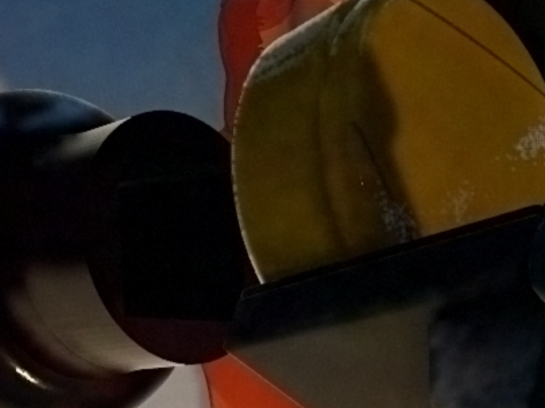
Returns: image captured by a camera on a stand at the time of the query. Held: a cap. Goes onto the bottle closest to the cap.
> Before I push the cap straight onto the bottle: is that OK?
Not yet. Swing the cap's rear end 6 degrees down in the image, pivoting on its leading end. Then guide it straight on.
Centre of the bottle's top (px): (185, 239)
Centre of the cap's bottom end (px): (363, 206)
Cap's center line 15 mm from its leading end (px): (471, 169)
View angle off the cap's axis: 51 degrees
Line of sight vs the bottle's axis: 42 degrees
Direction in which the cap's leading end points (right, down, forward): [-0.72, 0.08, 0.69]
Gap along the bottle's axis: 30.1 mm
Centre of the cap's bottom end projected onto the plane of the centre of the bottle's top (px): (188, 241)
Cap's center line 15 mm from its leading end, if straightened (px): (473, 184)
